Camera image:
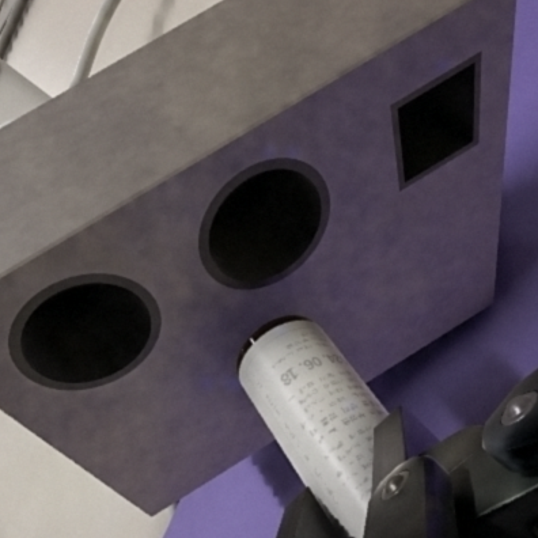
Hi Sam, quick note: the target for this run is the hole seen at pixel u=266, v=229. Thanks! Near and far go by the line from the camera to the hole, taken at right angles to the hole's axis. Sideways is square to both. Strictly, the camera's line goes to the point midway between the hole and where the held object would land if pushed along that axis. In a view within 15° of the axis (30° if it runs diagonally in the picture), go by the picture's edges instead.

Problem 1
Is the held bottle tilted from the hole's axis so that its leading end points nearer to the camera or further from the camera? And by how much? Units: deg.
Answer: Further, 1°

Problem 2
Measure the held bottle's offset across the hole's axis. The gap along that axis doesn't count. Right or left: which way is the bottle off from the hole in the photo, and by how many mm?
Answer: Left, 15.2 mm

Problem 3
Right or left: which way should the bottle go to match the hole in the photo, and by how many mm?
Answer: Right, 15.2 mm

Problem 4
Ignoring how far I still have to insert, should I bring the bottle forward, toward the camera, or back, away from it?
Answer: I should bring it forward.

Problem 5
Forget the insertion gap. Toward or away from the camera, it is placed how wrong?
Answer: Too far away from the camera
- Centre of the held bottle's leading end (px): [276, 349]
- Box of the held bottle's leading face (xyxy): [233, 311, 317, 384]
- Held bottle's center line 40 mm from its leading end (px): [362, 470]
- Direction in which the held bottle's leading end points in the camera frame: [-0.48, -0.71, 0.51]
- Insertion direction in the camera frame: [-0.48, -0.72, 0.49]
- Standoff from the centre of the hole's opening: 12.2 mm
